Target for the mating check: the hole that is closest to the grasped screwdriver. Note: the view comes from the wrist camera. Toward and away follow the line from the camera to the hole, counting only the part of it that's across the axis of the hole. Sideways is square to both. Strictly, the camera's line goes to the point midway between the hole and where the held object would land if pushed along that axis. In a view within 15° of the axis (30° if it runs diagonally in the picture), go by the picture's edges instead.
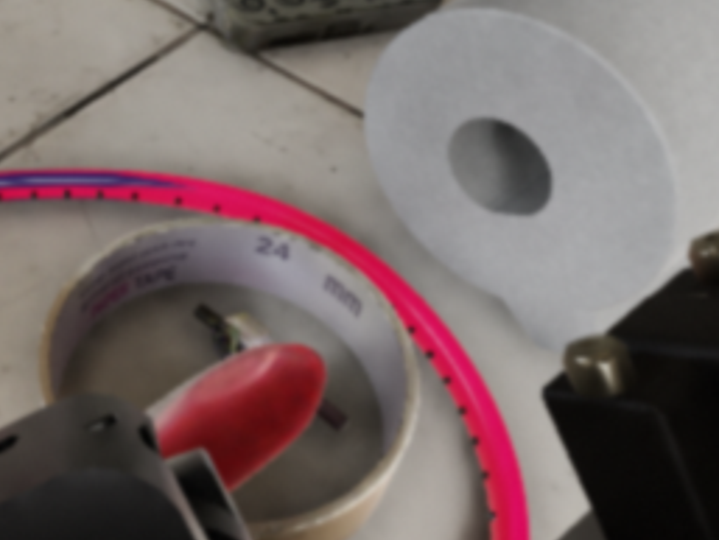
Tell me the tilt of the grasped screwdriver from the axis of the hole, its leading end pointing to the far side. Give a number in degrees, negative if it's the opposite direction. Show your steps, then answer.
If it were straight, the grasped screwdriver would be seen about 61° from end-on
It's seen about 64° from end-on
Its tail end leans 64 - 61 = 3° to the far side, so its leading end points to the near side
Answer: -3
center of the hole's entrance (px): [497, 169]
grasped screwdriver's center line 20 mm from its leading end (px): [238, 413]
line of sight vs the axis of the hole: 46 deg
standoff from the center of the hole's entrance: 69.2 mm
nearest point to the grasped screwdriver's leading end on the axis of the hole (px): [281, 324]
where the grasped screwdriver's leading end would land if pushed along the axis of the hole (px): [533, 195]
